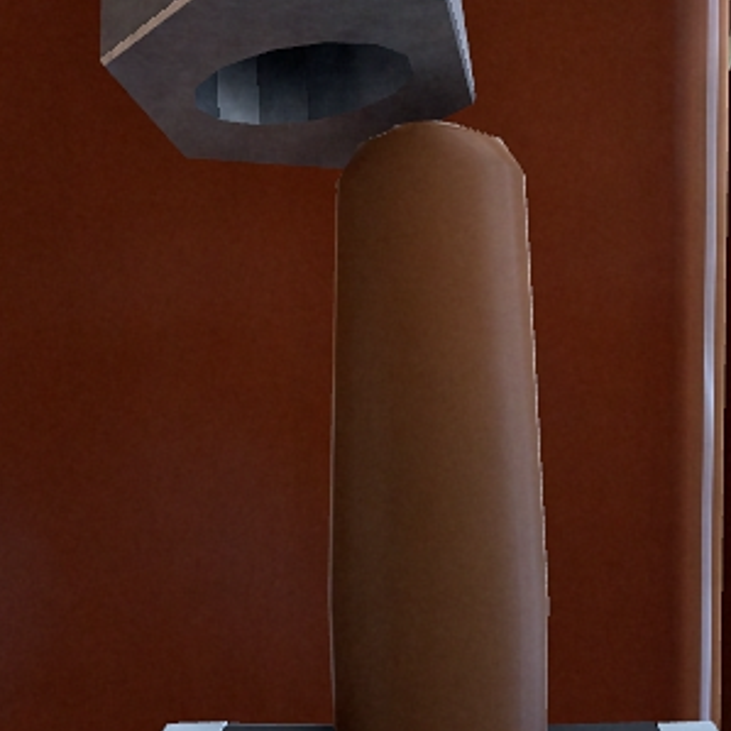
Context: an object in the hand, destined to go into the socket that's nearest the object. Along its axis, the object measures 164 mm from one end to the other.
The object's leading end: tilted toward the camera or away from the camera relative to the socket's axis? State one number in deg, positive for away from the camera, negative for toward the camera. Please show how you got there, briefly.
If it were straight, the object would be seen about 60° from end-on
It's seen about 76° from end-on
Its rear end leans 76 - 60 = 16° away from the camera, so its leading end points toward the camera
So: -16

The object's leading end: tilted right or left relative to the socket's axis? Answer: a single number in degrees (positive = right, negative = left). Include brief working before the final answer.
Leading end at [428, 136]
30 mm back along its center line: [433, 482]
If it were straight, that would be at [470, 477]
The difference has a component of 32.3 px left
At about 12.41 px/mm, that's 32.3 / 12.41 = 2.6 mm
Its rear end leans asin(2.6 / 30) = 5° that way, so its leading end points right
So: 5

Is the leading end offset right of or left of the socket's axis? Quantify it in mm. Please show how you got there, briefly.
Leading end at [428, 136], socket at [301, 86]
Gap along the axis ≈ 3.4 mm
Pushed straight in, it lands at [424, 103]
Its miss has a component of 120.5 px right
Scale that way ≈ 11.49 px/mm
Offset = 120.5 / 11.49 = 10.5 mm
So: right, 10.5 mm

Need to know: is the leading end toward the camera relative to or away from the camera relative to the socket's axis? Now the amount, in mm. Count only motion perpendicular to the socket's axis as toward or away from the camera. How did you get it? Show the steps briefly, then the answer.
Leading end at [428, 136], socket at [301, 86]
Gap along the axis ≈ 3.4 mm
Pushed straight in, it lands at [424, 103]
Its miss has a component of 27.9 px away from the camera
Scale that way ≈ 6.25 px/mm
Offset = 27.9 / 6.25 = 4.5 mm
So: away, 4.5 mm
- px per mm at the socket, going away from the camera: 6.6
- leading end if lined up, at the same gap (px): [303, 120]
